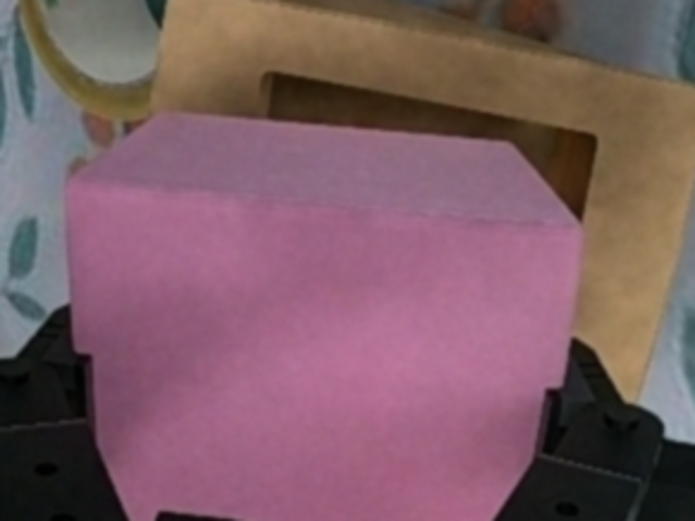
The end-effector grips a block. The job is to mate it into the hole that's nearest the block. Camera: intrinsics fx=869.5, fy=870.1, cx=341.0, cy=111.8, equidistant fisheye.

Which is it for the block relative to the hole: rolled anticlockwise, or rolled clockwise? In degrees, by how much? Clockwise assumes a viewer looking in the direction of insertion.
5.8° anticlockwise
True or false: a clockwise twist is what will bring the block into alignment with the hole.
True
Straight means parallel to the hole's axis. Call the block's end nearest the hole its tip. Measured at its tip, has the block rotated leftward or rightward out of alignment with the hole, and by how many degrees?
Rightward, 1.6°
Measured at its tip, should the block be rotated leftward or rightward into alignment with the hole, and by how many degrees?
Leftward, 1.6°
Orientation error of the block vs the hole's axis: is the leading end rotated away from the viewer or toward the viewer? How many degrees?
4.2° toward
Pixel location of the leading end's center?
(326, 288)
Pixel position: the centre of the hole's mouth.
(406, 268)
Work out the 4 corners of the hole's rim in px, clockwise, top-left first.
(264, 69), (606, 133), (530, 438), (211, 389)
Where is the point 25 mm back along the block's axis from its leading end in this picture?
(321, 340)
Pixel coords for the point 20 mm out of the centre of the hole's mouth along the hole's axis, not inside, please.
(413, 297)
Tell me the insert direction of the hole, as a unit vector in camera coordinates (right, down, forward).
[0.00, -0.11, 0.99]
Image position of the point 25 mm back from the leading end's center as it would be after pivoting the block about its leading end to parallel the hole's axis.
(324, 330)
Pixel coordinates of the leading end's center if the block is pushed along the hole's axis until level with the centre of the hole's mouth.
(327, 280)
